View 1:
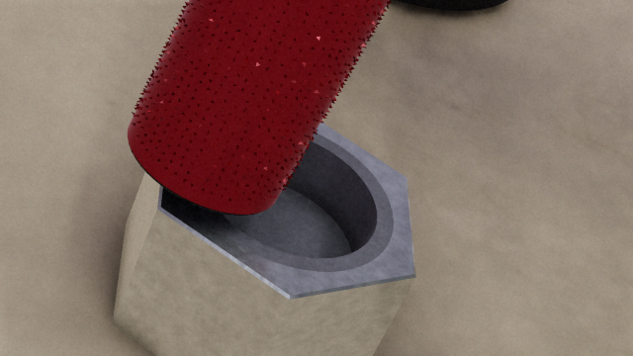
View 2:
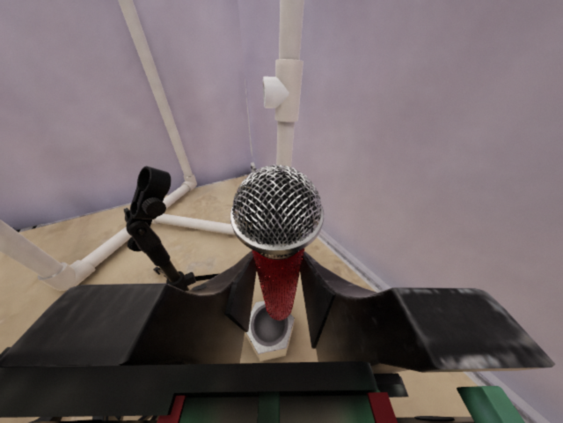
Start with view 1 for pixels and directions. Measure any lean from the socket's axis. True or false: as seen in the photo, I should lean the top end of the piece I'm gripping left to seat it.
True
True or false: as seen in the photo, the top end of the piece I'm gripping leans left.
False
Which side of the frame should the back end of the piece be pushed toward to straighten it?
Left
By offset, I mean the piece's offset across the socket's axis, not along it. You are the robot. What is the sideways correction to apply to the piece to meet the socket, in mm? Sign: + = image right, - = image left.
+21 mm
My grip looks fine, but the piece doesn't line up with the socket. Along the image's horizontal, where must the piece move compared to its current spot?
To the right of it.
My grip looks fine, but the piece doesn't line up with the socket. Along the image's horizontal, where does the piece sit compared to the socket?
To the left of it.
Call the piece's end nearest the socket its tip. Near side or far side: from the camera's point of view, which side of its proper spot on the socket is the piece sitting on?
Near side
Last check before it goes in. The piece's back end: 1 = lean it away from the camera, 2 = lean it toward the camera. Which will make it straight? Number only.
2
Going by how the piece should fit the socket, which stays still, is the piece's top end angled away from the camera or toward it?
The top end is angled 8 degrees away from the camera.
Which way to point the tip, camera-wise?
Away from the camera.
